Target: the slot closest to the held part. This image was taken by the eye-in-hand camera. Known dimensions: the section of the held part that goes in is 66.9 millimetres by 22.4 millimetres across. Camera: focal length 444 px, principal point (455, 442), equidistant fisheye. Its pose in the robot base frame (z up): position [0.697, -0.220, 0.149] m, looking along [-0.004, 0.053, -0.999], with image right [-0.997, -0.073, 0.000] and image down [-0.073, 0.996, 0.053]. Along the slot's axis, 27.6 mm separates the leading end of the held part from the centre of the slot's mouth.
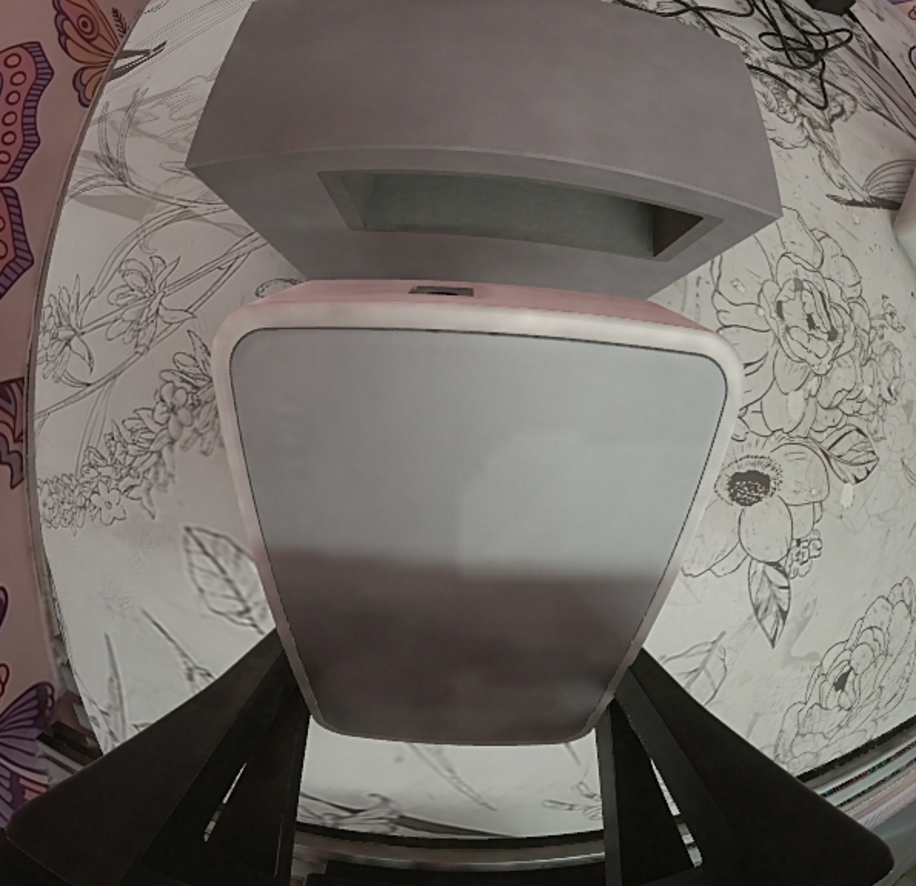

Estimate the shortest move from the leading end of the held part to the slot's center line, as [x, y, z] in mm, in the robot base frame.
[-7.9, 0.0, -30.7]
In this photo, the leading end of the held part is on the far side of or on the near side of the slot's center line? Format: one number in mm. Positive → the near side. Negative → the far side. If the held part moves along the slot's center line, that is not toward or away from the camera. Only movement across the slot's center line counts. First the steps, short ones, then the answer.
Leading end at (486, 291), slot at (522, 213)
Gap along the axis ≈ 27.6 mm
Pushed straight in, it lands at (496, 121)
Its miss has a component of 88.7 px to the near side
Scale that way ≈ 2.83 px/mm
Offset = 88.7 / 2.83 = 31.3 mm
Final answer: 31.3
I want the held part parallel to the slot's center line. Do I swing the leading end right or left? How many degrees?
1° left
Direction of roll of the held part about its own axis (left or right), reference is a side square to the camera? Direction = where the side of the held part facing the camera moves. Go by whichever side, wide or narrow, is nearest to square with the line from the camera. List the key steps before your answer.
Across its leading end, its midline runs from (262, 290) to (699, 317)
Square to the camera, that would run from (267, 288) to (704, 319)
So it's rolled about 3° right
Final answer: Right
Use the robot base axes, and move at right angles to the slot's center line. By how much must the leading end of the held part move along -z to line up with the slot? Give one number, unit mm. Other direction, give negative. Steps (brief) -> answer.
Move right ≈ 5.0 mm, along [-1.00, 0.00, 0.09]
Move to the far side ≈ 31.3 mm, along [-0.09, 0.00, -1.00]
z: 5.0 × 0.09 + 31.3 × -1.0 = -30.8 mm
Final answer: 30.8
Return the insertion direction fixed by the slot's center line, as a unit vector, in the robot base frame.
[0.00, -1.00, 0.00]
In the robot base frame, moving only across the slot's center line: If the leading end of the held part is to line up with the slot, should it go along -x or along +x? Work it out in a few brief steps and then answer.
Move right ≈ 5.0 mm, along [-1.00, 0.00, 0.09]
Move to the far side ≈ 31.3 mm, along [-0.09, 0.00, -1.00]
x: 5.0 × -1.0 + 31.3 × -0.09 = -7.8 mm
Final answer: -x
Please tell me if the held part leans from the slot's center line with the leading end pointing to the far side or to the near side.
Near side
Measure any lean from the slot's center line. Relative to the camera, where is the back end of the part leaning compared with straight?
Away from the camera
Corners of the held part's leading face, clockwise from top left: (223, 305), (290, 280), (668, 302), (739, 336)
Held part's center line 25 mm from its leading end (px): (474, 463)
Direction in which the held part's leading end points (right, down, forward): [0.05, -0.89, -0.46]
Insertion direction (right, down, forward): [0.07, -1.00, -0.05]
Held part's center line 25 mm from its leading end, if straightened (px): (472, 488)
